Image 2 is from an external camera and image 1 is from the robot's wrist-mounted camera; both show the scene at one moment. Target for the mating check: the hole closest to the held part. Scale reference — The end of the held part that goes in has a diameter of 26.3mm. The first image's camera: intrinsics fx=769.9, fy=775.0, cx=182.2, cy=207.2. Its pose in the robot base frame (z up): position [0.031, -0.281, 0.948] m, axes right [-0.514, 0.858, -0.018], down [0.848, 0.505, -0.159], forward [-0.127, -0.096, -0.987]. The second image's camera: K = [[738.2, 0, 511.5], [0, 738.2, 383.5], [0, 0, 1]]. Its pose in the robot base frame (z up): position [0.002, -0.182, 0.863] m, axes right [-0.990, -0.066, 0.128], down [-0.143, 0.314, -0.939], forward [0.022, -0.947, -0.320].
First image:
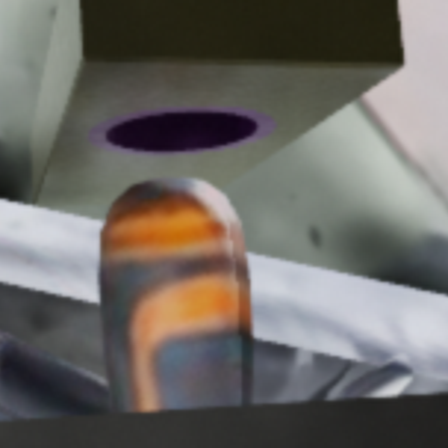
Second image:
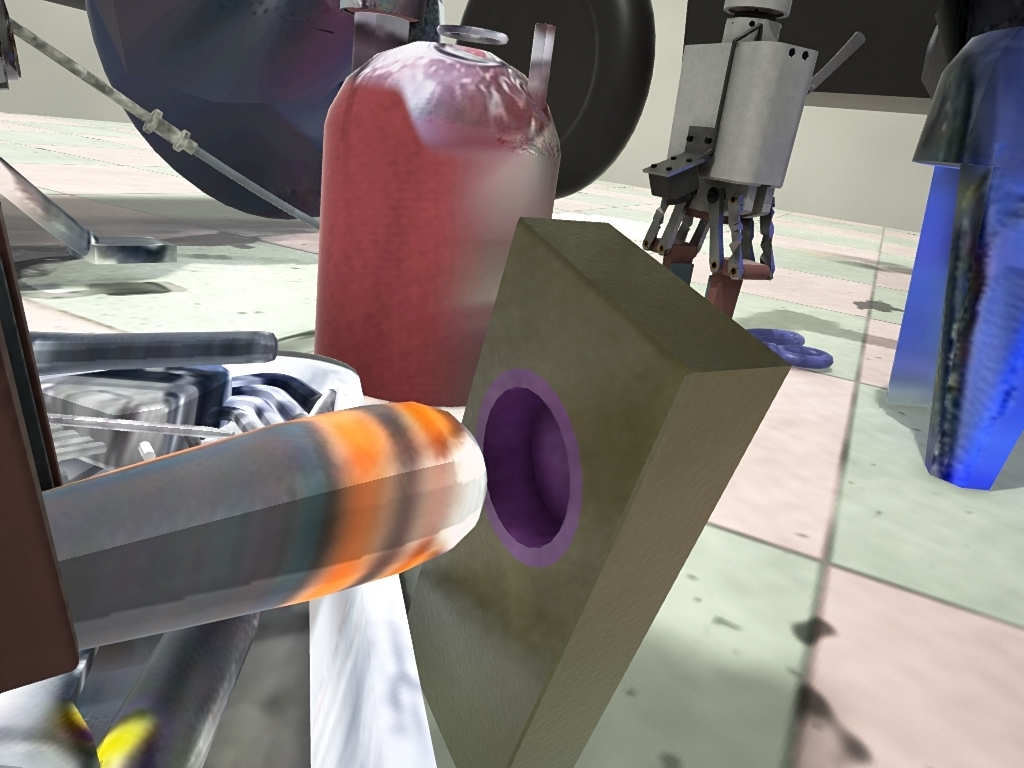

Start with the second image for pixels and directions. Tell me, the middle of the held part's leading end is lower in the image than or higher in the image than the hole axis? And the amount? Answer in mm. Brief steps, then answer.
Leading end at [473, 464], hole at [522, 467]
Gap along the axis ≈ 8.3 mm
Pushed straight in, it lands at [513, 459]
Its miss has a component of 8.7 px toward the top of the picture
Scale that way ≈ 5.6 px/mm
Offset = 8.7 / 5.6 = 1.6 mm
Answer: higher, 1.6 mm
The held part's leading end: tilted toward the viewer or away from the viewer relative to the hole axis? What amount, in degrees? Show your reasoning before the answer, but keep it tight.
If it were straight, the held part would be seen about 62° from end-on
It's seen about 66° from end-on
Its tail end leans 66 - 62 = 4° away from the viewer, so its leading end points toward the viewer
Answer: toward, 4 deg
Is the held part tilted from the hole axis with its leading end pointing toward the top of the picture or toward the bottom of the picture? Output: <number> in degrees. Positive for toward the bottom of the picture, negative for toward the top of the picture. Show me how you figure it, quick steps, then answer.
Leading end at [473, 464]
50 mm back along its center line: [163, 543]
If it were straight, that would be at [159, 506]
The difference has a component of 37.1 px toward the bottom of the picture
At about 7.11 px/mm, that's 37.1 / 7.11 = 5.2 mm
Its tail end leans asin(5.2 / 50) = 6° that way, so its leading end points toward the top of the picture
Answer: -6
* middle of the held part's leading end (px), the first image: [167, 178]
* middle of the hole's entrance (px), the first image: [181, 133]
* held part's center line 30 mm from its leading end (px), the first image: [178, 341]
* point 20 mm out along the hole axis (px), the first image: [188, 240]
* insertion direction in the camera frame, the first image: [-0.06, -0.99, 0.16]
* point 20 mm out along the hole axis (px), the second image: [419, 481]
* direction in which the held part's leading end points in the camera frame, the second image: [0.86, -0.17, 0.48]
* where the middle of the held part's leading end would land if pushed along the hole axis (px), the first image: [165, 134]
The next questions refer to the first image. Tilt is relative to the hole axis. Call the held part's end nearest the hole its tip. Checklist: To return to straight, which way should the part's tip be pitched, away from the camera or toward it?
The tip should be pitched 7° away from the camera.
